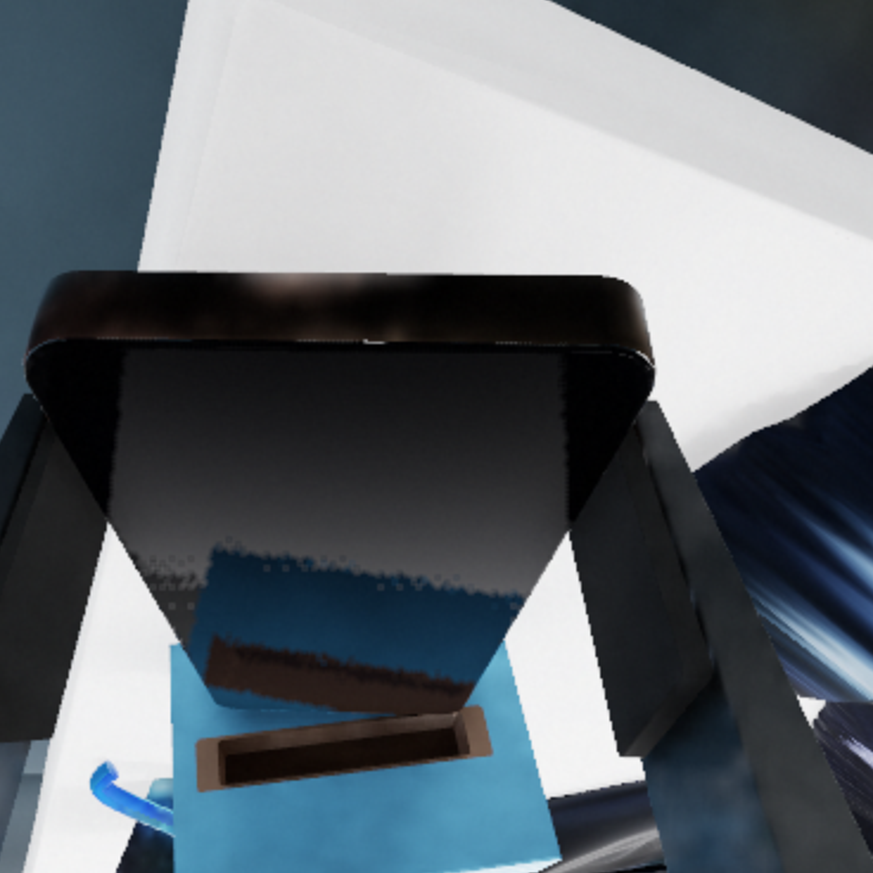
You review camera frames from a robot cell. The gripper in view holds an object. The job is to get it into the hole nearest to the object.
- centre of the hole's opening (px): (343, 747)
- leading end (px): (338, 693)
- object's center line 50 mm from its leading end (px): (338, 638)
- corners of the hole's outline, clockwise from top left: (217, 740), (461, 710), (471, 754), (219, 785)
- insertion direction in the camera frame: [0.01, 0.48, 0.88]
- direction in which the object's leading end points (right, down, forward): [0.02, 0.42, 0.91]
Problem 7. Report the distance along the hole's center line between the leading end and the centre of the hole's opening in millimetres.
Can't tell exactly from this far: roughly 0 to 17 mm. A closer look would help.
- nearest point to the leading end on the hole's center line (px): (343, 743)
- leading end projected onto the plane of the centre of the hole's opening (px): (338, 698)
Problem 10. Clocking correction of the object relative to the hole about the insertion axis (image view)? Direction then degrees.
CCW 9 deg
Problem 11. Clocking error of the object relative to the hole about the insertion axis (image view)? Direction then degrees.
CW 9 deg
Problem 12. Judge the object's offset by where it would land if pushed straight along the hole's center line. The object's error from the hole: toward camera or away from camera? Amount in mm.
Away from camera, 15 mm.
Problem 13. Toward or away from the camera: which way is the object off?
Away from the camera
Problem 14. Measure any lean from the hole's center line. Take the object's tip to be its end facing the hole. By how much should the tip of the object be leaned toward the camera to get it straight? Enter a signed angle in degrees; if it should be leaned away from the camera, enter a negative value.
4°
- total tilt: 4°
